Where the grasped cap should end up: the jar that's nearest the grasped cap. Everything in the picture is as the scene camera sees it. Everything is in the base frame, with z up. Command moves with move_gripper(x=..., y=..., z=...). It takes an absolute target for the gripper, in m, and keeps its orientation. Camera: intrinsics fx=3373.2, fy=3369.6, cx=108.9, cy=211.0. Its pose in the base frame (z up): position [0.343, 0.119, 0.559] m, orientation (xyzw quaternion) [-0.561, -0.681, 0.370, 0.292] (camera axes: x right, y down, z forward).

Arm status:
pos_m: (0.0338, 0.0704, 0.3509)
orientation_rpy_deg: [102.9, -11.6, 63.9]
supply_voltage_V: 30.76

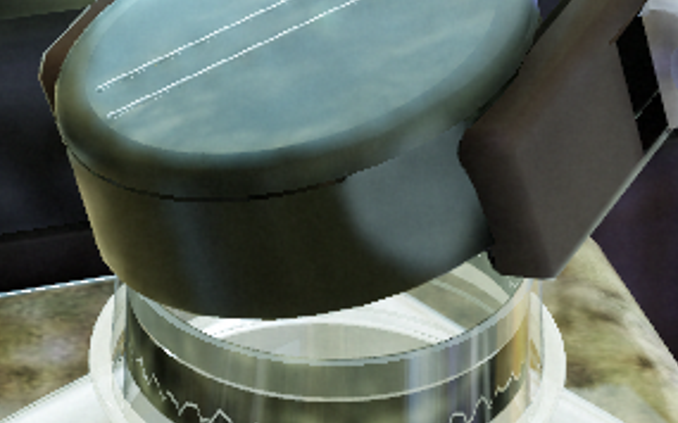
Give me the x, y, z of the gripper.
(0.0338, 0.0704, 0.3509)
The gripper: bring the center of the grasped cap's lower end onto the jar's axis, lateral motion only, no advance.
move_gripper(x=0.0339, y=0.0706, z=0.3509)
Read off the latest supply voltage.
30.76 V
